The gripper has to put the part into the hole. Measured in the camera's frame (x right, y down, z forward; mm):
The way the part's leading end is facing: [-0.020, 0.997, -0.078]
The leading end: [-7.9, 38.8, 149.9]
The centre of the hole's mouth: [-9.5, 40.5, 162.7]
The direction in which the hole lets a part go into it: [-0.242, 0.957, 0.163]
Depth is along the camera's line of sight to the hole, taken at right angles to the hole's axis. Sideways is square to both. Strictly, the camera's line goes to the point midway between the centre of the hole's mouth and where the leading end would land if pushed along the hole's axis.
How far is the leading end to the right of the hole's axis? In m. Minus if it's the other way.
0.001
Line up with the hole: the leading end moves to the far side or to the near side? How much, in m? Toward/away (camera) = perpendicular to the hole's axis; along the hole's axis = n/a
Far side, 0.012 m
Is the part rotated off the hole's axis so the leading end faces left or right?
Right
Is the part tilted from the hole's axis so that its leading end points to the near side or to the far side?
Near side
